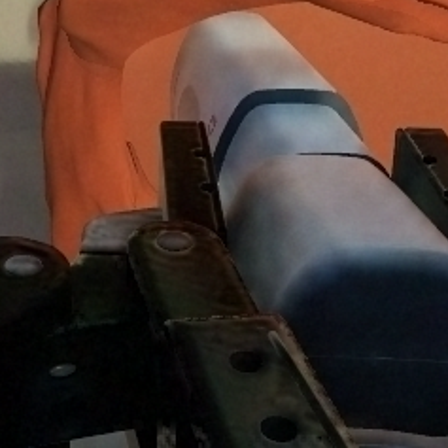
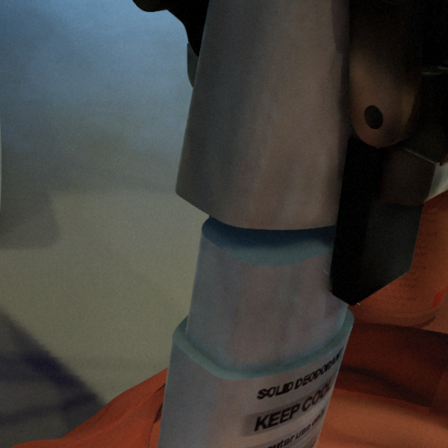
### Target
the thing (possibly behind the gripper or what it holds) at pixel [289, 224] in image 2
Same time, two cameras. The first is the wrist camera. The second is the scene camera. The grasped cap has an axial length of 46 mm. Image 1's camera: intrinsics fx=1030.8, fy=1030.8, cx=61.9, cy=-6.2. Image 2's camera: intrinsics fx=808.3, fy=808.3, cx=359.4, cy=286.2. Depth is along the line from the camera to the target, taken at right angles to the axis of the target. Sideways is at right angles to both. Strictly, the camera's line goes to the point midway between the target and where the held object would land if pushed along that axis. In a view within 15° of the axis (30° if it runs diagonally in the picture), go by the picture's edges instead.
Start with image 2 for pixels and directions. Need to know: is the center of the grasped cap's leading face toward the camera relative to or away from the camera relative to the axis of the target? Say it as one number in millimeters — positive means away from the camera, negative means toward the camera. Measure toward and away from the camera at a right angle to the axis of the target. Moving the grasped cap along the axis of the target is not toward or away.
0.8

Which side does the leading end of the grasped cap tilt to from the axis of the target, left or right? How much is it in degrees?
left, 2 degrees

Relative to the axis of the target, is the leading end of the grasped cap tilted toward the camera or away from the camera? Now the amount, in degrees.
toward, 6 degrees

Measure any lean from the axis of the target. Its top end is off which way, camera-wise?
Away from the camera.

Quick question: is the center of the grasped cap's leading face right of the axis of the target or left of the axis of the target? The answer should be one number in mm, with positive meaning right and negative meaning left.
-3.5

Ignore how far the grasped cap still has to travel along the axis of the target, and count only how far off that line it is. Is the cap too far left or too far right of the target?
left
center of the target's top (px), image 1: [322, 275]
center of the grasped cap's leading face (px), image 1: [308, 301]
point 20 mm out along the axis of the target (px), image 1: [357, 340]
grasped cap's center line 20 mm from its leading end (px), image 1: [337, 358]
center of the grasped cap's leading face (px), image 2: [278, 195]
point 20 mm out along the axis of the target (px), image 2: [308, 137]
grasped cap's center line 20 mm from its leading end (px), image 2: [300, 103]
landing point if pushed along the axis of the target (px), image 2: [274, 218]
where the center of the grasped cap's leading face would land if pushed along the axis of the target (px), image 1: [300, 284]

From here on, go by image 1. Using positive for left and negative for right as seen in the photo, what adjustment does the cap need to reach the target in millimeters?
-3.6 mm
